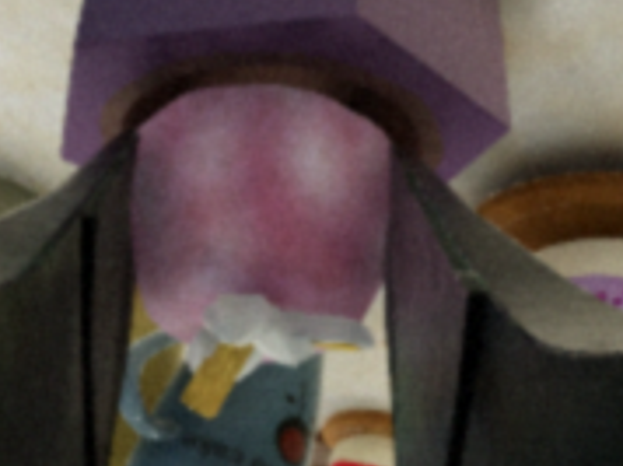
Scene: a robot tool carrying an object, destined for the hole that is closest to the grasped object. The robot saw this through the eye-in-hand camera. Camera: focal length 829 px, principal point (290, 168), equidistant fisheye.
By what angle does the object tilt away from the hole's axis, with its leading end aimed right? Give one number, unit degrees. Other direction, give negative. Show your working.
Leading end at (263, 173)
30 mm back along its center line: (253, 311)
If it were straight, that would be at (254, 323)
The difference has a component of 1.1 px left
At about 5.6 px/mm, that's 1.1 / 5.6 = 0.2 mm
Its tail end leans asin(0.2 / 30) = 0° that way
Answer: 0
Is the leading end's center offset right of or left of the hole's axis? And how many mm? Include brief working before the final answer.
Leading end at (263, 173), hole at (270, 147)
Gap along the axis ≈ 5.9 mm
Pushed straight in, it lands at (265, 145)
Its miss has a component of 5.4 px left
Scale that way ≈ 5.04 px/mm
Offset = 5.4 / 5.04 = 1.1 mm
Answer: Left, 1.1 mm
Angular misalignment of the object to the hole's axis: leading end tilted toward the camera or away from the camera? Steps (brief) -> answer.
If it were straight, the object would be seen about 66° from end-on
It's seen about 54° from end-on
Its tail end leans 66 - 54 = 12° toward the camera, so its leading end points away from the camera
Answer: Away
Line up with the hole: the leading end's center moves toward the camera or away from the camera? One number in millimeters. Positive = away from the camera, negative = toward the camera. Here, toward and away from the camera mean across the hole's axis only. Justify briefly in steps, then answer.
Leading end at (263, 173), hole at (270, 147)
Gap along the axis ≈ 5.9 mm
Pushed straight in, it lands at (265, 145)
Its miss has a component of 0.9 px toward the camera
Scale that way ≈ 2.24 px/mm
Offset = 0.9 / 2.24 = 0.4 mm
Answer: 0.4
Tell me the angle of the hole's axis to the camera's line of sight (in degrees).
64°
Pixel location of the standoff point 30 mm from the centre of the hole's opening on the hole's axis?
(262, 292)
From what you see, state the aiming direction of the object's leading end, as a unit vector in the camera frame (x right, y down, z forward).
[0.04, -0.80, 0.60]
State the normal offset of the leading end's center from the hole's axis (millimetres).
1.1 mm
